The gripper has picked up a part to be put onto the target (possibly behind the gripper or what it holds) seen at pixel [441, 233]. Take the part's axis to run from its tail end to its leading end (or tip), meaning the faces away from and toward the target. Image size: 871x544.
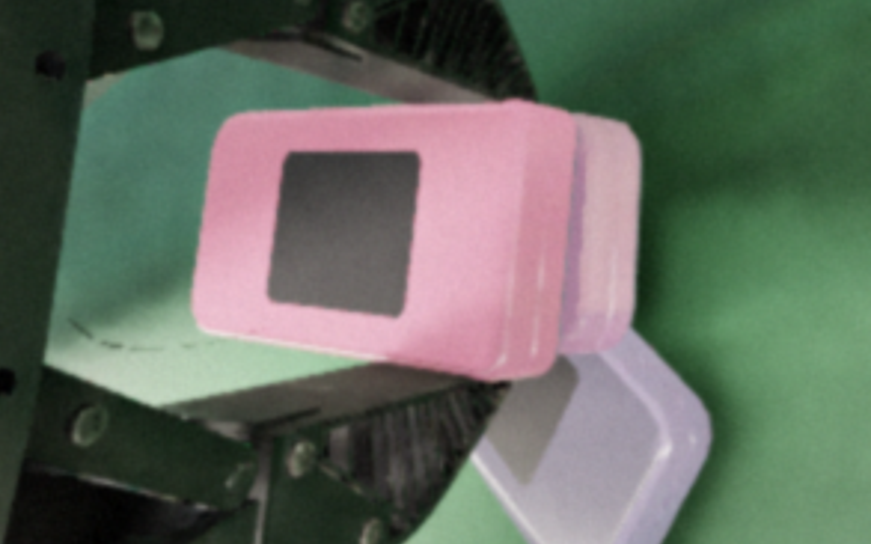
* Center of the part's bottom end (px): (402, 233)
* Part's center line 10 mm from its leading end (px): (362, 230)
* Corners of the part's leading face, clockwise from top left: (281, 127), (585, 117), (561, 372), (255, 325)
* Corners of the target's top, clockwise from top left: (342, 142), (594, 108), (578, 358), (322, 331)
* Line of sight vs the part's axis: 54°
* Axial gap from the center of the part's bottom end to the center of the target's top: 15 mm
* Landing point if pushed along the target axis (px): (459, 236)
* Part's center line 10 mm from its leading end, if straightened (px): (359, 230)
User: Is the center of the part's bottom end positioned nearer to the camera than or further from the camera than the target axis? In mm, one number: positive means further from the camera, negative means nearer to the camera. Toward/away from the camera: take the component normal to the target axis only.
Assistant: -8
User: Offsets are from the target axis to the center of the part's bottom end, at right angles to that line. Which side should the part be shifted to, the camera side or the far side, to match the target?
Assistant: The far side, 8 mm.
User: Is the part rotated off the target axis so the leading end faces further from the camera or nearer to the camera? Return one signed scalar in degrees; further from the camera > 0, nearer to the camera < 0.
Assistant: 7
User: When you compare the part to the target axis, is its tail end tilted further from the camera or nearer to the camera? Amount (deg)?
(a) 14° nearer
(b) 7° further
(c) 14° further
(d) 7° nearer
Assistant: d
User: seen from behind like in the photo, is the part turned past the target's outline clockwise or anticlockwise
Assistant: clockwise
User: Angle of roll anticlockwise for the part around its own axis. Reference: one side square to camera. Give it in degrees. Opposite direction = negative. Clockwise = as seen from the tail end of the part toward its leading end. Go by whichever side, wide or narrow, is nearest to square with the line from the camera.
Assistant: 0
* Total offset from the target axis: 8 mm
